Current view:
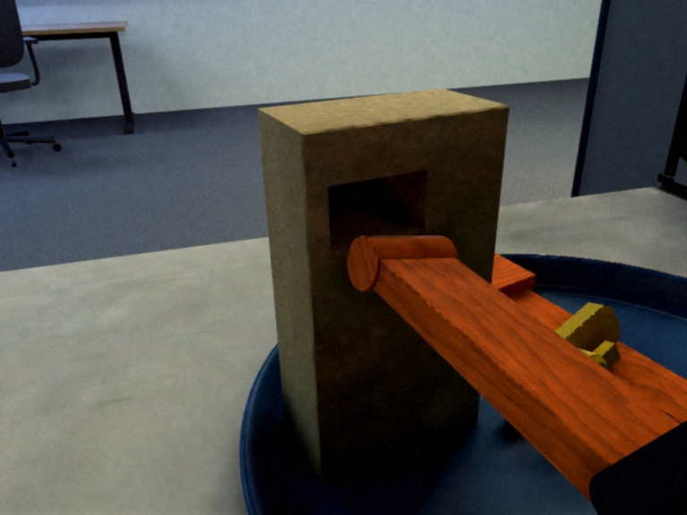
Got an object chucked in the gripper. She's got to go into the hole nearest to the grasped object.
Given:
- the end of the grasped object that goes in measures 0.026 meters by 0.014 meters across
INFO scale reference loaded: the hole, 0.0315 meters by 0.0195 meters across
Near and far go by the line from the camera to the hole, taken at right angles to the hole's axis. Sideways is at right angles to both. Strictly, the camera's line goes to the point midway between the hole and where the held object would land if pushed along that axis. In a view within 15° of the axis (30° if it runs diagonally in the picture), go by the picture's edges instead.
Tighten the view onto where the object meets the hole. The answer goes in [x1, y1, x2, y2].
[267, 95, 687, 515]
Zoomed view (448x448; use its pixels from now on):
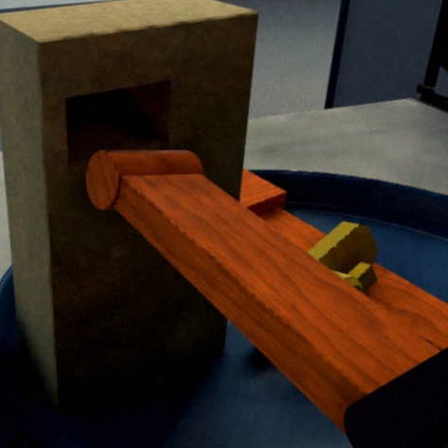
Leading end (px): (130, 166)
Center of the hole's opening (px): (120, 123)
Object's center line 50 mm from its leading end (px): (267, 281)
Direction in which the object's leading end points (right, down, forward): [-0.46, -0.45, 0.76]
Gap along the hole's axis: 13 mm
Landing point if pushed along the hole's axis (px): (106, 147)
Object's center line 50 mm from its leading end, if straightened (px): (262, 266)

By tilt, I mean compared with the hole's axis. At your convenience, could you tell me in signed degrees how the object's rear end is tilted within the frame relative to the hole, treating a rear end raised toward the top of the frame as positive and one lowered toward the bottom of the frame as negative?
-2°

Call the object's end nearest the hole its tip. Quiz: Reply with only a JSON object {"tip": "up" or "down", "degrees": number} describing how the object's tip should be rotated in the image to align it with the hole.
{"tip": "down", "degrees": 2}

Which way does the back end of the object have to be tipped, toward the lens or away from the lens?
Toward the lens

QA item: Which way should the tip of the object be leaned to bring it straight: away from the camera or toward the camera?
The tip should be leaned 5° away from the camera.

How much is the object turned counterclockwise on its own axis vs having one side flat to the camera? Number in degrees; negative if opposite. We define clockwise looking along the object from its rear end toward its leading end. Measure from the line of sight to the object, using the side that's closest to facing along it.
+33

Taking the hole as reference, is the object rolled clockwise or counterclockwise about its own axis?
Clockwise

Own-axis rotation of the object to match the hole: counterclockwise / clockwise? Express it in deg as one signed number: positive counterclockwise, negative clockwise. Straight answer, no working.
+13
